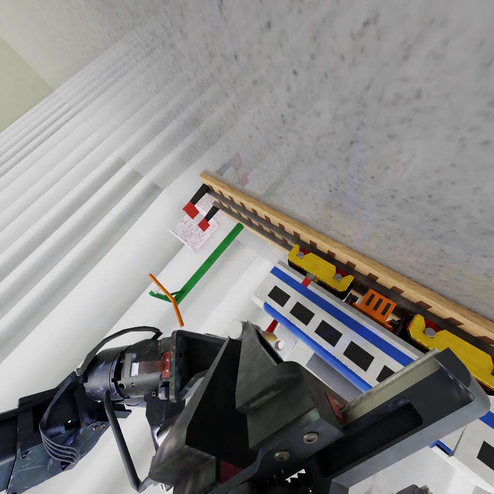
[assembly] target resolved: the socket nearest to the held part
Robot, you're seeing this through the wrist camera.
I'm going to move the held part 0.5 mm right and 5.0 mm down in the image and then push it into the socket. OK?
No. Swing the held part's back end 20.7 degrees right and 2.8 degrees down in the image, pivoting on its leading end. Then make that move, and guide it straight in.
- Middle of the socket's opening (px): [279, 344]
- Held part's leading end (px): [275, 338]
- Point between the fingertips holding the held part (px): [243, 328]
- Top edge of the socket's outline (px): [278, 339]
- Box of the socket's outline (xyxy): [274, 339, 284, 350]
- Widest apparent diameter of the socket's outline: 11 px
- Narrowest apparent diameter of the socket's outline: 10 px
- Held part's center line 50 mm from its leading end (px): [245, 331]
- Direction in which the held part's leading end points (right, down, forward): [0.58, 0.42, 0.70]
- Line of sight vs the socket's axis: 7.0 degrees
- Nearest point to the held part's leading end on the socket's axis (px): [276, 344]
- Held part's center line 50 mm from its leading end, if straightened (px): [267, 334]
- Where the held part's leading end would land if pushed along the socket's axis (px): [278, 339]
